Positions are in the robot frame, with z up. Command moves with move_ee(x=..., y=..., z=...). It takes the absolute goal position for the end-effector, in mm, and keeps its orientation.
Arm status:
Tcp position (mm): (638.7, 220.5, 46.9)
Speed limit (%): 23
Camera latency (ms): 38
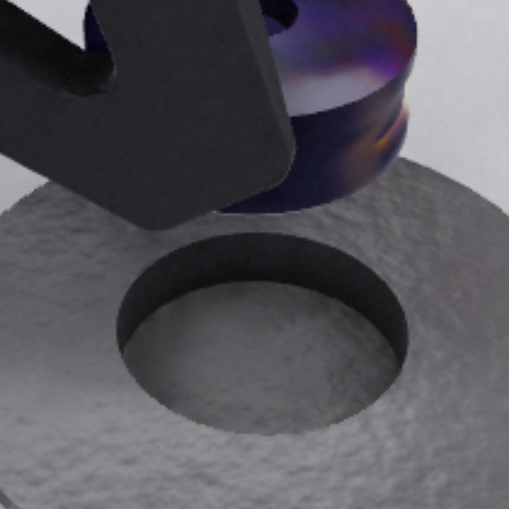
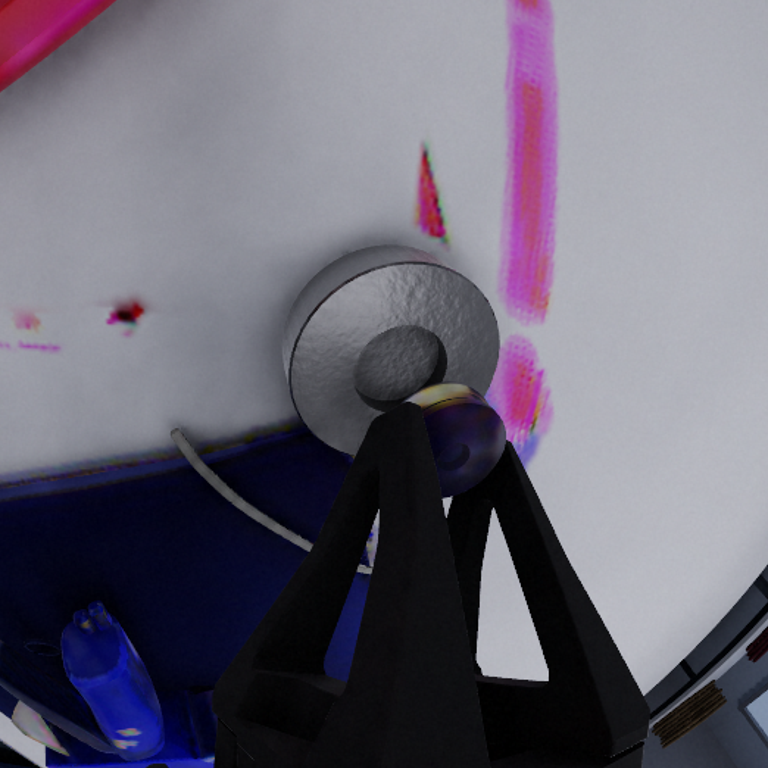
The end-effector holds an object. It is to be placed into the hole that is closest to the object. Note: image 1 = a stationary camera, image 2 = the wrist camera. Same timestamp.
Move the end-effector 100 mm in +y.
move_ee(x=638.7, y=320.5, z=46.9)
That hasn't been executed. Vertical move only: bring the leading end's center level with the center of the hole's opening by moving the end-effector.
move_ee(x=638.7, y=220.5, z=21.4)
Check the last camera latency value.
38 ms
